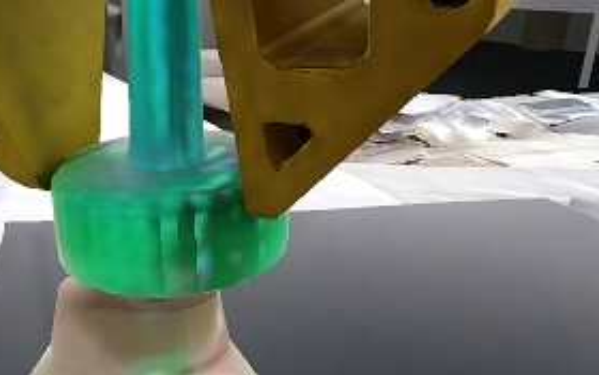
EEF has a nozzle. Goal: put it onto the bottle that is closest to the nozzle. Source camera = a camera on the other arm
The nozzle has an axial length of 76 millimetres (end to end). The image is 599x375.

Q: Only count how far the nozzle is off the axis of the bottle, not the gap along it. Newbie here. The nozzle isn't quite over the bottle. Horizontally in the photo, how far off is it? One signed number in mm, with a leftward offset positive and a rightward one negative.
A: -5 mm
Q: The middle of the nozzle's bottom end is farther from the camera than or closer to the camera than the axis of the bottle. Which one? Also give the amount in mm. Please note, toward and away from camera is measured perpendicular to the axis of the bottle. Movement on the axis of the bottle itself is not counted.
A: 5 mm closer
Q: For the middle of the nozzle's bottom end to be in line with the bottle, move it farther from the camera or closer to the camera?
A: Farther
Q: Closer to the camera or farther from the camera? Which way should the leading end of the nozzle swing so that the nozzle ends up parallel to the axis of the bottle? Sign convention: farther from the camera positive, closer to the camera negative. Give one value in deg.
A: -6
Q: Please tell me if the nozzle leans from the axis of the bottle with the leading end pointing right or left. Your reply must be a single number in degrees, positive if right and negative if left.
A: 4
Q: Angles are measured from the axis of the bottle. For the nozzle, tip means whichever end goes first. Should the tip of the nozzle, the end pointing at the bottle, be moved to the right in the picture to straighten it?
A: No
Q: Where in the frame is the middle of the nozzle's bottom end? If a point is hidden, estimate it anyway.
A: (173, 249)
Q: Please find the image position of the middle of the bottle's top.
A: (138, 285)
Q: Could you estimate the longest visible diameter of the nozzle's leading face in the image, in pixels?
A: 228
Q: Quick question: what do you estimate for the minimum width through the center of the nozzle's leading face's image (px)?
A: 93
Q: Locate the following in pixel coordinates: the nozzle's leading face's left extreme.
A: (60, 257)
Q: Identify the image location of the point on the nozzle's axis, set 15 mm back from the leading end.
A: (165, 141)
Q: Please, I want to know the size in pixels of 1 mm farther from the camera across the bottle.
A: 2.3
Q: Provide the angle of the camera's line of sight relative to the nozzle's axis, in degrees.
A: 67
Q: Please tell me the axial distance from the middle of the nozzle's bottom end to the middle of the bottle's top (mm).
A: 7
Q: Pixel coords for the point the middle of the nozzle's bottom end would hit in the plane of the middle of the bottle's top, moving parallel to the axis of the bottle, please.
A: (173, 296)
